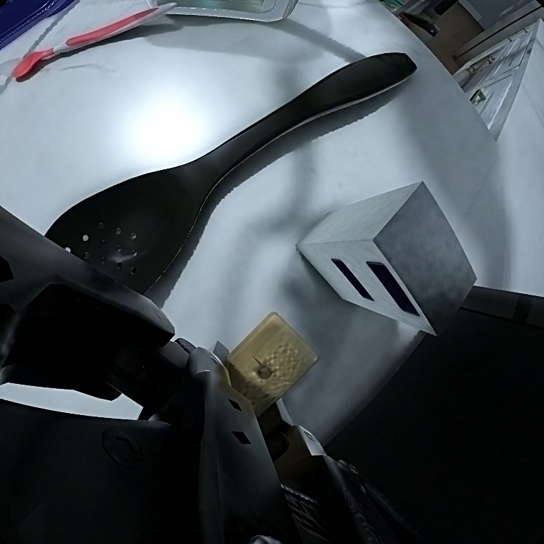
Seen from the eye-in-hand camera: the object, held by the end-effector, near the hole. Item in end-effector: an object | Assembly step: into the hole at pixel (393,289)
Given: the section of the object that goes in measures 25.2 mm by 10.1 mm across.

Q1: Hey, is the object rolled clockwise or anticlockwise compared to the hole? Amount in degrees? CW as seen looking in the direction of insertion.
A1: 9 degrees anticlockwise
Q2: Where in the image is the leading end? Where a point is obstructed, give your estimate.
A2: (297, 332)
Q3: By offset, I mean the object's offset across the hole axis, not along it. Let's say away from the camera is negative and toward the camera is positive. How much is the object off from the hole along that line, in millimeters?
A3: -2 mm
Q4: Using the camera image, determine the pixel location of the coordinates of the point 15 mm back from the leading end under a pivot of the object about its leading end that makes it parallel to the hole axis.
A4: (269, 360)
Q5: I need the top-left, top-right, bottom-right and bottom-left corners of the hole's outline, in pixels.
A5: (367, 263), (384, 265), (418, 314), (401, 309)
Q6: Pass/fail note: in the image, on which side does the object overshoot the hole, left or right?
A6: Left
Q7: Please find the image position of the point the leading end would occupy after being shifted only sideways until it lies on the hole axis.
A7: (327, 362)
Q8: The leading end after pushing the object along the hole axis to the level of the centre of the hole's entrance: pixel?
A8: (362, 263)
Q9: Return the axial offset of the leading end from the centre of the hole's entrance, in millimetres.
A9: 38
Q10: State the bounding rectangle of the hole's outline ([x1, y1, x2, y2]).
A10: [367, 263, 418, 314]
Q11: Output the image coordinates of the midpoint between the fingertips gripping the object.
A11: (233, 382)
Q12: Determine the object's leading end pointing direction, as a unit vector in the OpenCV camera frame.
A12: [0.71, -0.70, 0.09]
